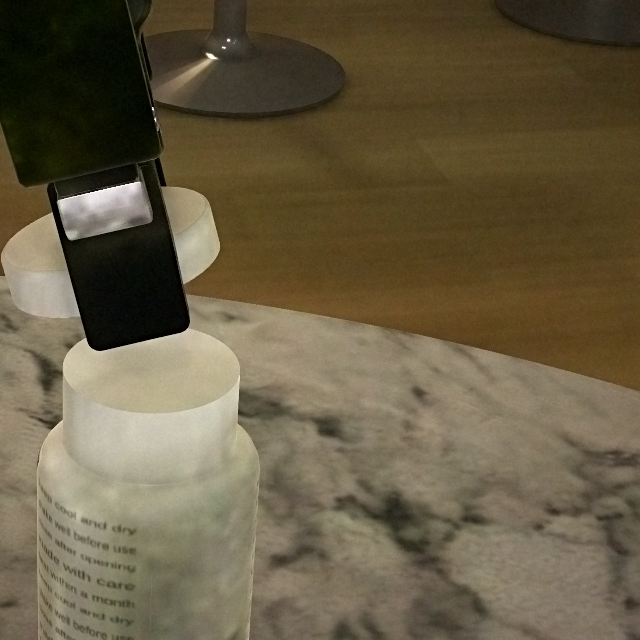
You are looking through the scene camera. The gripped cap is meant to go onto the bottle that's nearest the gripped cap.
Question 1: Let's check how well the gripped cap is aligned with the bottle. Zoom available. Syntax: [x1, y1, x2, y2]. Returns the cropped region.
[0, 110, 390, 500]
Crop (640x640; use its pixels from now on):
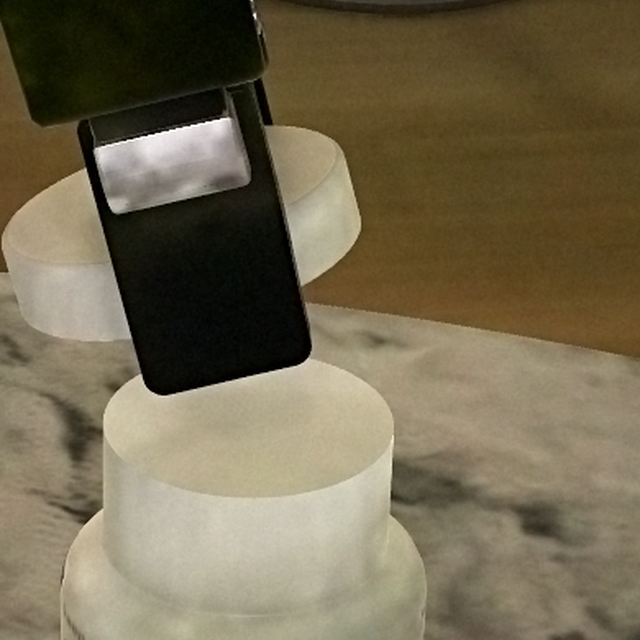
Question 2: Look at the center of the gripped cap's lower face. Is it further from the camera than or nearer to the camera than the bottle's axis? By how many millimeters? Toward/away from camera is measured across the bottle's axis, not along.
6.5 mm nearer
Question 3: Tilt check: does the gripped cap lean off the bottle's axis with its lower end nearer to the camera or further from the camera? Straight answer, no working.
nearer
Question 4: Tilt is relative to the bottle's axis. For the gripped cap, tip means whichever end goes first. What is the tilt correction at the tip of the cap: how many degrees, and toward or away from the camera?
6° away from the camera
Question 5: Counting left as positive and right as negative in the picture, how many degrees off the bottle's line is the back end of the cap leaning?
16°
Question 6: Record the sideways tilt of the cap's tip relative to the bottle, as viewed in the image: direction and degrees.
Right, 16°
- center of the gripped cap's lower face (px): (191, 264)
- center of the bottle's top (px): (249, 420)
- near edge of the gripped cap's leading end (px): (183, 331)
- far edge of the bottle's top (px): (249, 349)
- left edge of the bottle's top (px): (101, 417)
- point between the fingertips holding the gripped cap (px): (231, 313)
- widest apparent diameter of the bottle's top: 293 px
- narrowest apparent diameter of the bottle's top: 146 px
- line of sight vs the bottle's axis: 60°
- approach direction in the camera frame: [-0.07, 0.88, 0.47]
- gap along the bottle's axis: 27.8 mm
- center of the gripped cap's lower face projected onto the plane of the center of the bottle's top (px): (189, 442)
